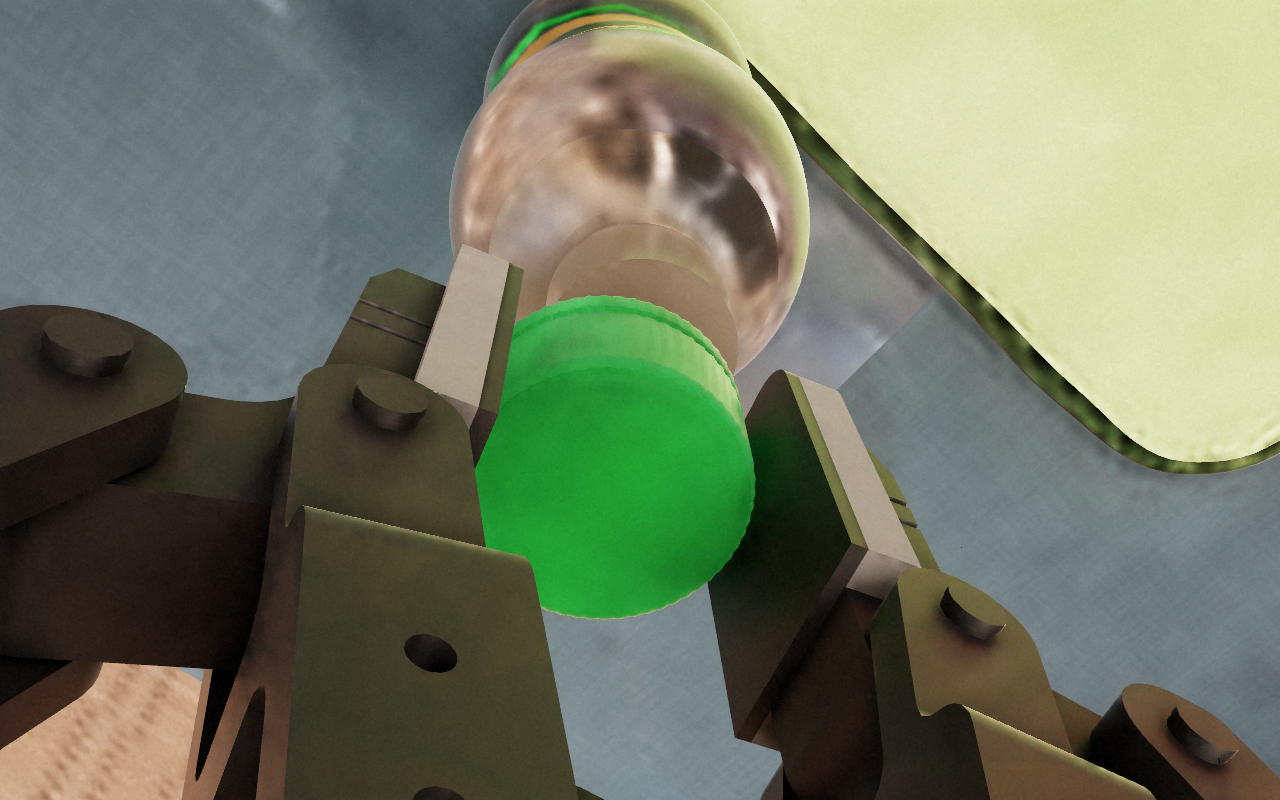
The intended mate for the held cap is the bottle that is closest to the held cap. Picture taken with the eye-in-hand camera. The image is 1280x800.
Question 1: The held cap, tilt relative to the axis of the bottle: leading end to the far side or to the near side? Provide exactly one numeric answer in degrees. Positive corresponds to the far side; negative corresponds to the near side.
1
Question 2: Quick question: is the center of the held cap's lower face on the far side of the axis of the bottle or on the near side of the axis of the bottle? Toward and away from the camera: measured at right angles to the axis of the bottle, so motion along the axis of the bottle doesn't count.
near side
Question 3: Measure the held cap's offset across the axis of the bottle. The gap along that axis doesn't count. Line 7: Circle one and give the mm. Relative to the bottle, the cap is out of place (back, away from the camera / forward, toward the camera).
Forward, toward the camera, 2 mm
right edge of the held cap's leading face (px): [740, 414]
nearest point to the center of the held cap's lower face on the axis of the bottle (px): [647, 436]
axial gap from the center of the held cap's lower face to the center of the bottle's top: 23 mm
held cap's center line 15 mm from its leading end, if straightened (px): [604, 490]
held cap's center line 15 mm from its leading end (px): [605, 489]
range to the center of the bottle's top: 15.2 cm
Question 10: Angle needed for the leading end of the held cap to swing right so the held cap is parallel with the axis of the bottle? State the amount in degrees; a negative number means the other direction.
1
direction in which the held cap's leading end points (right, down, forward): [-0.05, -0.43, 0.90]
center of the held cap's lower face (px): [603, 422]
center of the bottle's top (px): [640, 351]
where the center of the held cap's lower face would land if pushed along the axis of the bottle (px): [602, 338]
